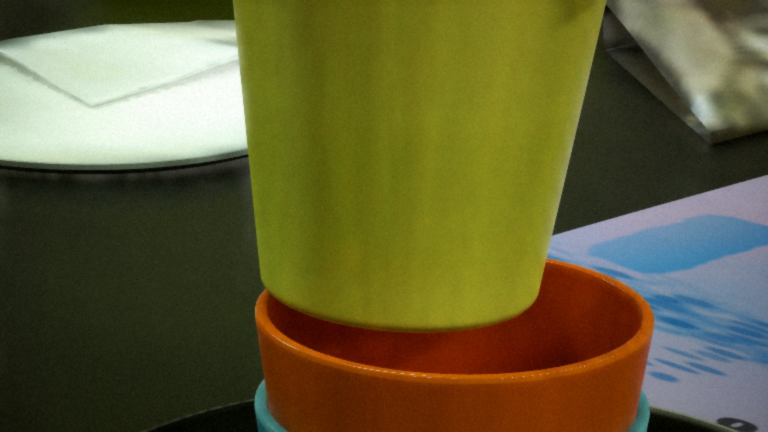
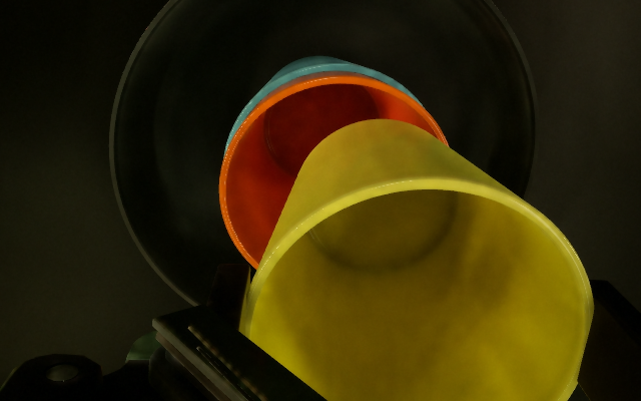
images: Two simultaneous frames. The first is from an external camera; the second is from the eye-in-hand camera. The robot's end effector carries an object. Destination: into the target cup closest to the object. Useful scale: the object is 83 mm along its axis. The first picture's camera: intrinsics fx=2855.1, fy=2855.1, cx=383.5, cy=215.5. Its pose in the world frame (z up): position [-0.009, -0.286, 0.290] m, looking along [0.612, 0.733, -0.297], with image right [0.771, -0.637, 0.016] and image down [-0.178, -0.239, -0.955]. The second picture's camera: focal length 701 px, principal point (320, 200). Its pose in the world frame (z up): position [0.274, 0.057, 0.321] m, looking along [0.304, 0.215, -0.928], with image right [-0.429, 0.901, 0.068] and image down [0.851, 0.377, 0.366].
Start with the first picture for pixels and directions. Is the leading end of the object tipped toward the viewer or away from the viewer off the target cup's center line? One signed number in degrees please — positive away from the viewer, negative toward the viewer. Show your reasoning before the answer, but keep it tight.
If it were straight, the object would be seen about 71° from end-on
It's seen about 72° from end-on
Its tail end leans 72 - 71 = 1° away from the viewer, so its leading end points toward the viewer
=> -1
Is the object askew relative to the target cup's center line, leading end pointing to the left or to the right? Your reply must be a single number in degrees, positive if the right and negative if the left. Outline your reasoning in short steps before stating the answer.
Leading end at (399, 289)
50 mm back along its center line: (414, 43)
If it were straight, that would be at (403, 43)
The difference has a component of 11.2 px to the right
At about 5.19 px/mm, that's 11.2 / 5.19 = 2.2 mm
Its tail end leans asin(2.2 / 50) = 3° that way, so its leading end points to the left
=> -3
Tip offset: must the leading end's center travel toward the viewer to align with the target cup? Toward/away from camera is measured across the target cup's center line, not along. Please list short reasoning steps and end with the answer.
The first picture: leading end at (399, 289), target cup at (455, 308)
The second picture: leading end at (377, 198), target cup at (338, 194)
Let g be the gap along the axis, d the offset away from the first picture's camera, and s the offset to the right in the first picture
s ≈ -11.1 mm
In the first picture it looks 3.4 mm out along the axis: 0.94 g + 0.33 d = 3.4
In the second picture it looks 4.5 mm out along the axis: 0.37 g + 0.92 d + 0.16 s = 4.5
Solving: g = 1.4 mm, d = 6.2 mm
=> yes
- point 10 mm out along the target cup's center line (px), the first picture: (456, 259)
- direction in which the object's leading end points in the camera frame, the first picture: [-0.06, 0.95, 0.29]
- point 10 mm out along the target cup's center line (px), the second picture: (341, 205)
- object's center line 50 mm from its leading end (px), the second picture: (397, 271)
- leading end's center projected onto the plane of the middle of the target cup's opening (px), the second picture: (376, 196)
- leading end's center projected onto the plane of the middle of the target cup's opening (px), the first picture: (399, 296)
